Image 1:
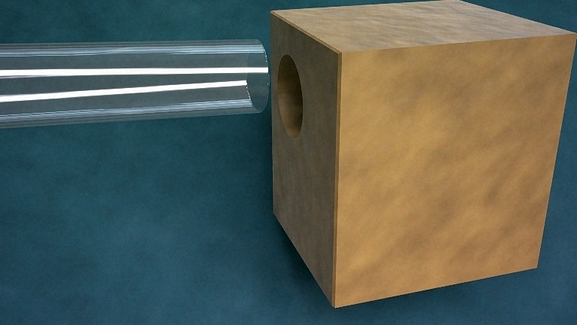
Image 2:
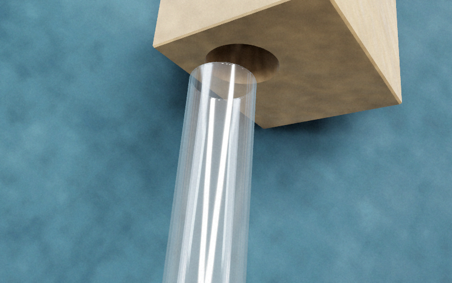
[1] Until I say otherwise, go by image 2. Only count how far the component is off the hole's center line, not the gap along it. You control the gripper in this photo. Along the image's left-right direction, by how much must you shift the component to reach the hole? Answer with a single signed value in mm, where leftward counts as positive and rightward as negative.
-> -5.3 mm

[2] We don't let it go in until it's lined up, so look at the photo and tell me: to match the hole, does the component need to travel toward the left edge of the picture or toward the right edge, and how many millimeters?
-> Toward the right edge, 5.3 mm

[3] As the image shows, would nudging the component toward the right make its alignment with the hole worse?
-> No

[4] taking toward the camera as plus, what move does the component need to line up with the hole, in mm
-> -3.8 mm

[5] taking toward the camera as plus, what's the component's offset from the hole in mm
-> +3.8 mm

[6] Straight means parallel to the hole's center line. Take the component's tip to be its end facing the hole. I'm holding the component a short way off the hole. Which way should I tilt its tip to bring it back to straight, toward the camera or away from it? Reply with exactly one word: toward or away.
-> toward

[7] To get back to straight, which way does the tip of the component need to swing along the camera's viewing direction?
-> Toward the camera
